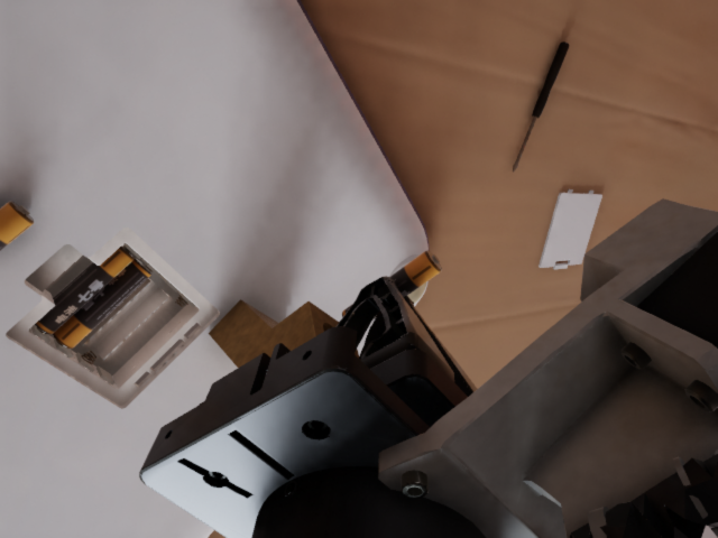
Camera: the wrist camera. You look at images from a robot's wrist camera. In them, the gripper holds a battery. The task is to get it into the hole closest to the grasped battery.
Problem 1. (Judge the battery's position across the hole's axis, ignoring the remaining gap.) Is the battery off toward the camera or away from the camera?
away from the camera

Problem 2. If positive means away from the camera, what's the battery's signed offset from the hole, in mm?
+2.9 mm
